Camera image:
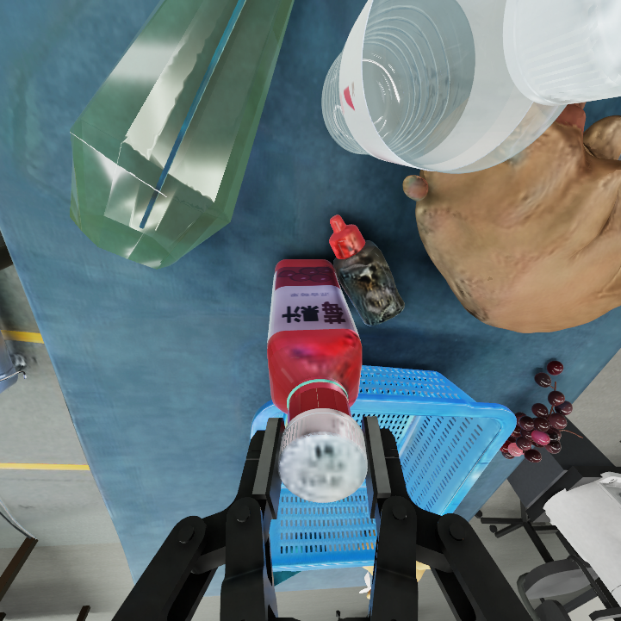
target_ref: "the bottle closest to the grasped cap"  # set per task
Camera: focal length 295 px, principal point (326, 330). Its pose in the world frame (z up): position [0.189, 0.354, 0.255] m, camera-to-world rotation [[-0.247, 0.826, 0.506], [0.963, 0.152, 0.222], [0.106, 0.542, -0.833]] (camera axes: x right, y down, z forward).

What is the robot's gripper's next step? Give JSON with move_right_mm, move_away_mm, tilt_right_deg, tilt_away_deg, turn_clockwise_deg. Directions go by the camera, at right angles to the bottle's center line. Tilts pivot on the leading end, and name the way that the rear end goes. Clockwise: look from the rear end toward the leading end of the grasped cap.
{"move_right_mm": -0.4, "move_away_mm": 2.2, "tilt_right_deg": 5, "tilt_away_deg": 14, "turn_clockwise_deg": 0}

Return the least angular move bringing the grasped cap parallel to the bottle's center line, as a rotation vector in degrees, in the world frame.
[-9, 12, 0]

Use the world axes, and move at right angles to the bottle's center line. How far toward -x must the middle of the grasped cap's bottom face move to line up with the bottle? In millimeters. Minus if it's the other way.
-2

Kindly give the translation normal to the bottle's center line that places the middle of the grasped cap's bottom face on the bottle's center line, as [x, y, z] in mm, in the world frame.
[2.2, 0.3, 0.0]

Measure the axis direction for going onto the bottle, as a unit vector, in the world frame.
[0.00, 0.00, -1.00]

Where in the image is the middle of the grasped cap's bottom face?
(323, 443)

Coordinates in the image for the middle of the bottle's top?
(320, 430)

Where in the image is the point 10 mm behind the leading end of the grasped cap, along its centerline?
(322, 458)

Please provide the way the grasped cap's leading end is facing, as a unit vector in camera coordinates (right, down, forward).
[0.00, -0.34, 0.94]

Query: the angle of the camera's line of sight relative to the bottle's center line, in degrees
52

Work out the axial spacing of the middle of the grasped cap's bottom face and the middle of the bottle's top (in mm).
10

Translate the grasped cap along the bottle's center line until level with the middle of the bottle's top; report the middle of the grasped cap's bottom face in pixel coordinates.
(321, 427)
